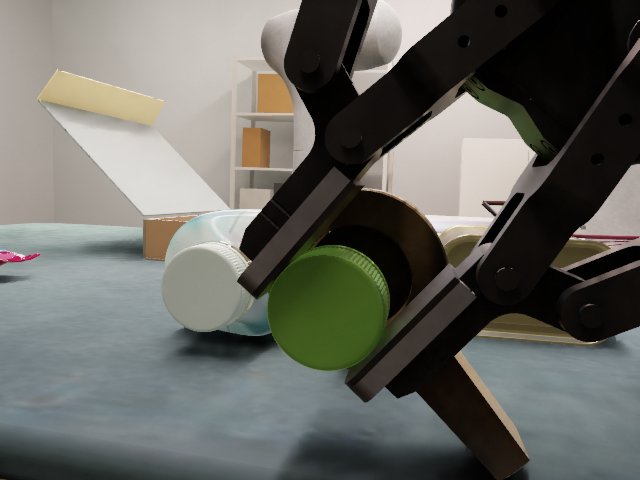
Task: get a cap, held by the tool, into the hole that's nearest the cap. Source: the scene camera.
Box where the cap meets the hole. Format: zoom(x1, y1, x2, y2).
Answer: zoom(160, 130, 450, 420)
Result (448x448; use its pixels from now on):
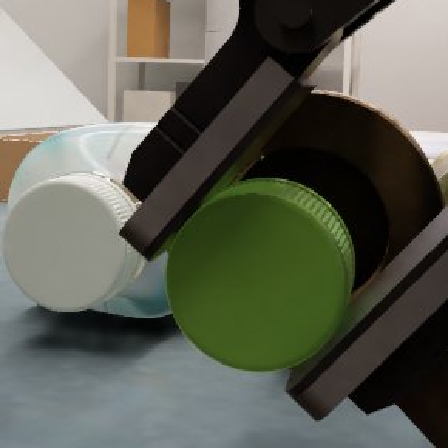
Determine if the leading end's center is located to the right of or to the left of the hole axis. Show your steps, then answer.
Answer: Leading end at (268, 263), hole at (302, 232)
Gap along the axis ≈ 5.6 mm
Pushed straight in, it lands at (273, 257)
Its miss has a component of 28.8 px to the left
Scale that way ≈ 5.49 px/mm
Offset = 28.8 / 5.49 = 5.2 mm
=> Left
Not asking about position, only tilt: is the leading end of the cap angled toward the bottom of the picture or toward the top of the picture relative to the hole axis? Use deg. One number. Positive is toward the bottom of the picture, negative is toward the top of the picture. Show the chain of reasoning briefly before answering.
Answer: Leading end at (268, 263)
10 mm back along its center line: (259, 275)
If it were straight, that would be at (259, 274)
The difference has a component of 0.9 px toward the bottom of the picture
At about 6.02 px/mm, that's 0.9 / 6.02 = 0.1 mm
Its rear end leans asin(0.1 / 10) = 1° that way, so its leading end points toward the top of the picture
=> -1
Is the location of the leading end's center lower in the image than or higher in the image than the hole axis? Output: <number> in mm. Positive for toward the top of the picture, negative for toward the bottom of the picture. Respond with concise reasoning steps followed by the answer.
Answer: Leading end at (268, 263), hole at (302, 232)
Gap along the axis ≈ 5.6 mm
Pushed straight in, it lands at (273, 257)
Its miss has a component of 25.0 px toward the bottom of the picture
Scale that way ≈ 5.47 px/mm
Offset = 25.0 / 5.47 = 4.6 mm
=> -4.6
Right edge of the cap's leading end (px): (355, 265)
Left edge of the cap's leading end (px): (184, 260)
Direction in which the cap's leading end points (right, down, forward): [0.17, -0.10, 0.98]
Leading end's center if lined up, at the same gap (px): (298, 238)
